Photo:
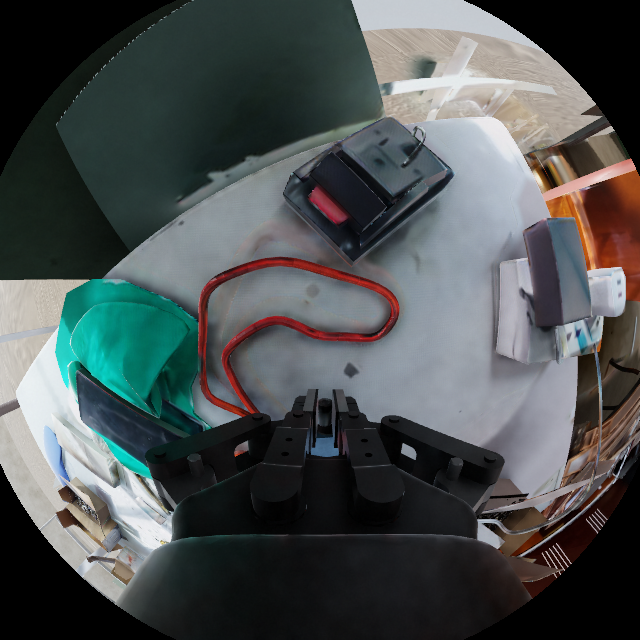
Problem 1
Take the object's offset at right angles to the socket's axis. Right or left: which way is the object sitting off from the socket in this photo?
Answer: left

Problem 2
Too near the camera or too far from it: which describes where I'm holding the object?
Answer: Too far from it.

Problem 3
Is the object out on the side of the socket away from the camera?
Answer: Yes

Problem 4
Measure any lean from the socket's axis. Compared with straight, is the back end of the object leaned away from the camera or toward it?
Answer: Toward the camera

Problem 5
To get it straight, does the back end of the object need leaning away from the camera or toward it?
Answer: Away from the camera

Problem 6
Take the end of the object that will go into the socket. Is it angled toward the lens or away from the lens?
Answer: Away from the lens
